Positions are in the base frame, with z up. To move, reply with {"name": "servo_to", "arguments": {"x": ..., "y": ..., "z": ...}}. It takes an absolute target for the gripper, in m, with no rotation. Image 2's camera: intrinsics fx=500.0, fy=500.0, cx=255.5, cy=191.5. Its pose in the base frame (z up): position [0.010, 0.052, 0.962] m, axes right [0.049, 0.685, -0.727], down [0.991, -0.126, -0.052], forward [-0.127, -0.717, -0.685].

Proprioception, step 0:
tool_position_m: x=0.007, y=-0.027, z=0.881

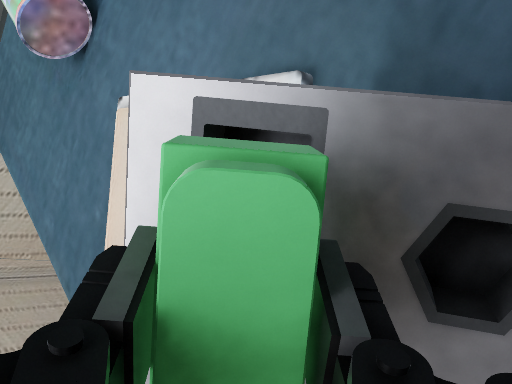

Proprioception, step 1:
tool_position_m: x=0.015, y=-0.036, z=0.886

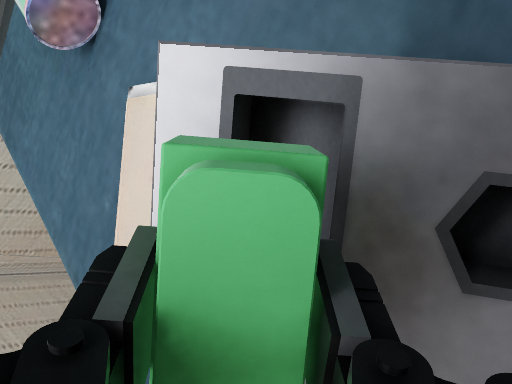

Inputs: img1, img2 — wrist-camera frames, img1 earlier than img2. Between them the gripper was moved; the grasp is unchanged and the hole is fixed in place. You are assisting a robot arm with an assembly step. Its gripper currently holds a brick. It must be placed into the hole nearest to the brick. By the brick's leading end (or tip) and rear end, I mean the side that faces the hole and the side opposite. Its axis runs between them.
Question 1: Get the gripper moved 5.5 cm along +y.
{"name": "servo_to", "arguments": {"x": 0.015, "y": 0.019, "z": 0.886}}
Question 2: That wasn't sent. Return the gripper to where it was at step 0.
{"name": "servo_to", "arguments": {"x": 0.007, "y": -0.027, "z": 0.881}}
